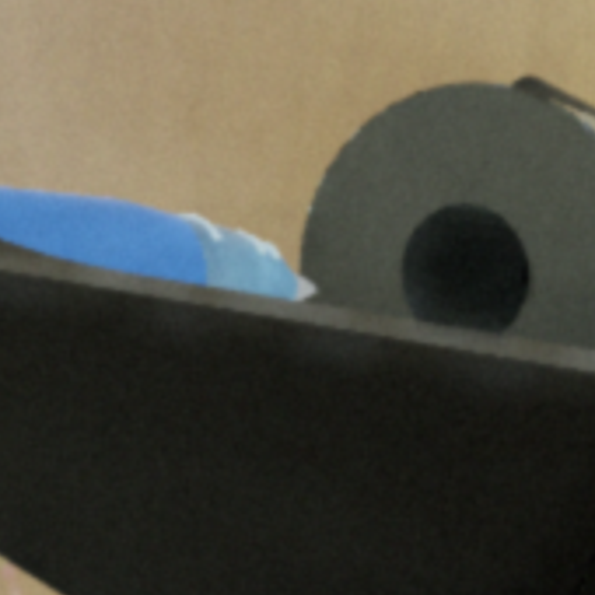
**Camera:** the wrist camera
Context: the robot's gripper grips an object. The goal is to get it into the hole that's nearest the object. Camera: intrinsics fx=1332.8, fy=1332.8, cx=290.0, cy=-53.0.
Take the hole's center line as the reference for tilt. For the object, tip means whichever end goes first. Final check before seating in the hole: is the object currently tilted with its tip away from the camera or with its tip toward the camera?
It is tilted with its tip 9° toward the camera.

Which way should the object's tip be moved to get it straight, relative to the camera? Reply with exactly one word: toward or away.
away

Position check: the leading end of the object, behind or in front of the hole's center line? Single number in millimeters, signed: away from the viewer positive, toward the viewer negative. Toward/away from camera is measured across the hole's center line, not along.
6.1
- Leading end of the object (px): [312, 289]
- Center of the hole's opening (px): [463, 273]
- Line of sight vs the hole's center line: 23°
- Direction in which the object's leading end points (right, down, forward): [0.63, 0.22, 0.74]

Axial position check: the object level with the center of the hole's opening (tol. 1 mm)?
No
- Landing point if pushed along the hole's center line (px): [405, 291]
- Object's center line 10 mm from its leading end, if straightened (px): [251, 287]
